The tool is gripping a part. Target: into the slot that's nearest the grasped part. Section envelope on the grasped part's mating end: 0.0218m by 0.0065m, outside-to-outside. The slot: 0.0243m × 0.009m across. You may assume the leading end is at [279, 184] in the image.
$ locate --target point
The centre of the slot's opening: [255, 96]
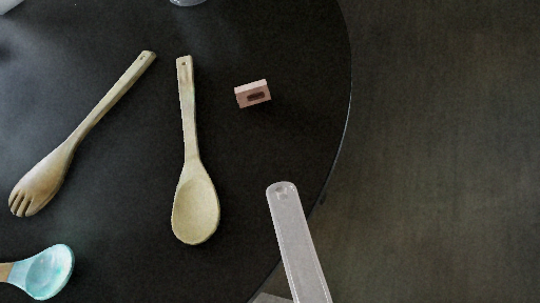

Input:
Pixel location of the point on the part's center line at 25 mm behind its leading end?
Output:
[284, 203]
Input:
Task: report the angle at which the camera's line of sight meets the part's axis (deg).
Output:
32
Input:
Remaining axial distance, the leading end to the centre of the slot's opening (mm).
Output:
Hard to tell at this size: roughly 192 to 242 mm. A closer look would settle it.
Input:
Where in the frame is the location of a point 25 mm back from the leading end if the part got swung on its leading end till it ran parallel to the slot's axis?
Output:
[284, 202]
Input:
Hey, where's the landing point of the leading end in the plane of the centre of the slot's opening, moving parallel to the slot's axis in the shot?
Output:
[255, 96]
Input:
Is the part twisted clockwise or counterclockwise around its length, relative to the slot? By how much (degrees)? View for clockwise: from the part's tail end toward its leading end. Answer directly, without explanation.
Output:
5 degrees clockwise
